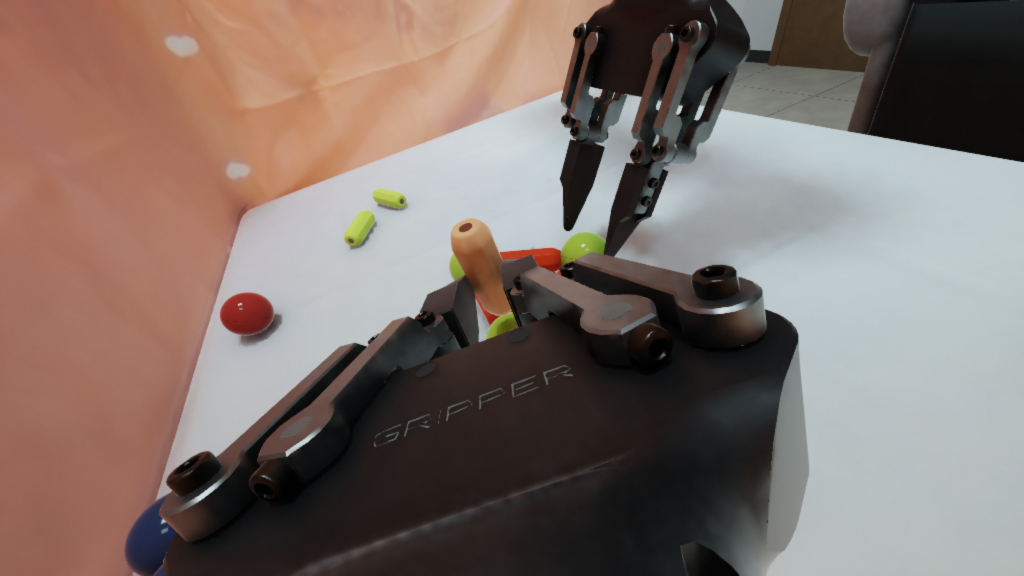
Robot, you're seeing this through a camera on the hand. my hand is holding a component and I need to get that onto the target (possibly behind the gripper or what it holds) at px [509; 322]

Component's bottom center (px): [503, 306]
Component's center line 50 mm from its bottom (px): [465, 228]
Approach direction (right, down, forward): [0.20, 0.72, 0.66]
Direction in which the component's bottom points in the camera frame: [0.29, 0.67, 0.68]
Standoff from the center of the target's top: 15.3 mm
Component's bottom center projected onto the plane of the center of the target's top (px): [509, 326]
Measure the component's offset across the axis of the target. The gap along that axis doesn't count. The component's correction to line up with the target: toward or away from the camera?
Away
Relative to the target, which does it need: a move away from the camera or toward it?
away
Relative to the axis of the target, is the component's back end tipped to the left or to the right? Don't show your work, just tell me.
Left
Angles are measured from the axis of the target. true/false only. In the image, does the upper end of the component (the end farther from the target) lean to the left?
true
